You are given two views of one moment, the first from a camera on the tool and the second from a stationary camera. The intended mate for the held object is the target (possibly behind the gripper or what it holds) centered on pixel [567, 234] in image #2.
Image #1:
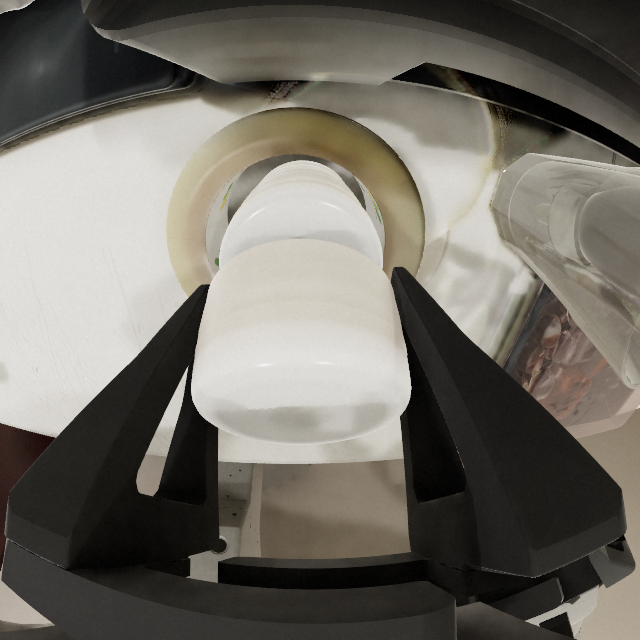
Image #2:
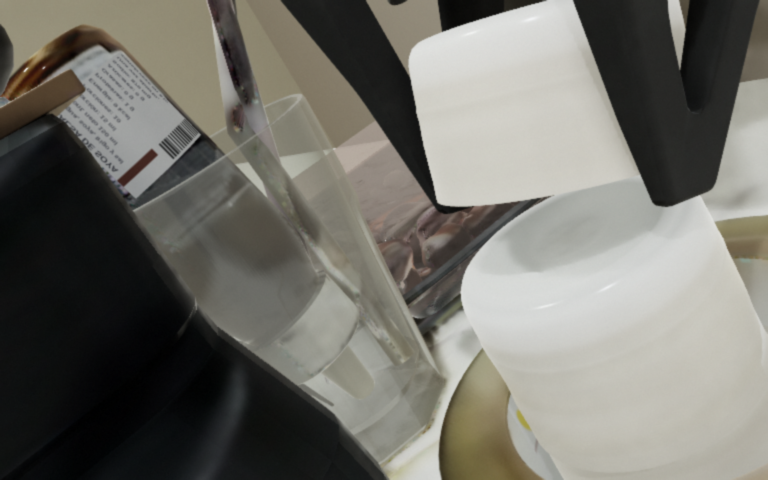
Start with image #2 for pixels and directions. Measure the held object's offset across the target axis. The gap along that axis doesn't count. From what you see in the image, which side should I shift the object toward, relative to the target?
The left
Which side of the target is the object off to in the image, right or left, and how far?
Right, 5.3 mm
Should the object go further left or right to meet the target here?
left
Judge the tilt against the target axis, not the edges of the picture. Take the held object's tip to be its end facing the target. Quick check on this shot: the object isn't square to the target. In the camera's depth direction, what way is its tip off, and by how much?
Toward the camera, 12°
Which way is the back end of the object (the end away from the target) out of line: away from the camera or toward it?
Away from the camera
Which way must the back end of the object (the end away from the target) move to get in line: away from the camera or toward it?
Toward it
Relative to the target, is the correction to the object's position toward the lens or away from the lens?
Toward the lens
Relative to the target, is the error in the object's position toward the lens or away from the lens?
Away from the lens
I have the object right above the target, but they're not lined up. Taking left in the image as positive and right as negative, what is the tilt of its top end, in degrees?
-15°
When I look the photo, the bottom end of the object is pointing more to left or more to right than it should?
left
